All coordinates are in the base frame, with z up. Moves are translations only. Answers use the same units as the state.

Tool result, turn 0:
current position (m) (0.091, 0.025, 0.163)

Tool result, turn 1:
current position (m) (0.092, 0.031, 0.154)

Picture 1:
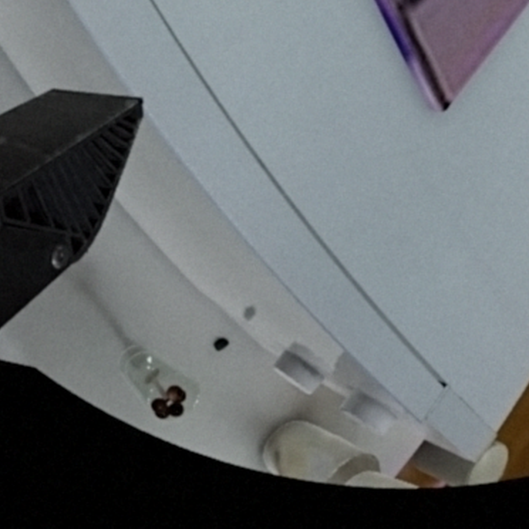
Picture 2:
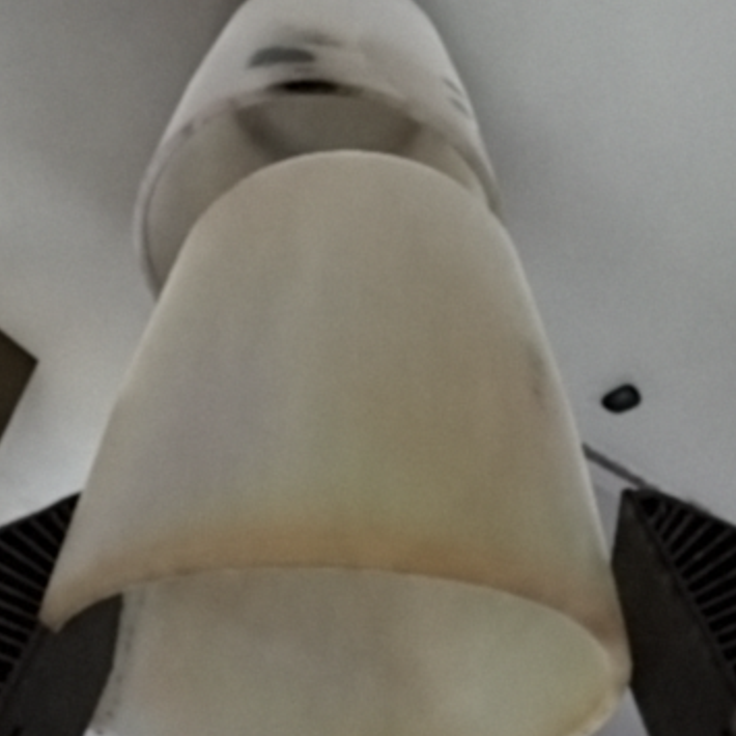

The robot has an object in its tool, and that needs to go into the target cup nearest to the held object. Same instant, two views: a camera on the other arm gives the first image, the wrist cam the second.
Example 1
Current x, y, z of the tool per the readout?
(0.092, 0.031, 0.154)
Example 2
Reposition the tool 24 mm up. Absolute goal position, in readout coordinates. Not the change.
(0.092, 0.031, 0.178)
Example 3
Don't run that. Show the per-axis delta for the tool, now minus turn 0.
(0.001, 0.006, -0.009)
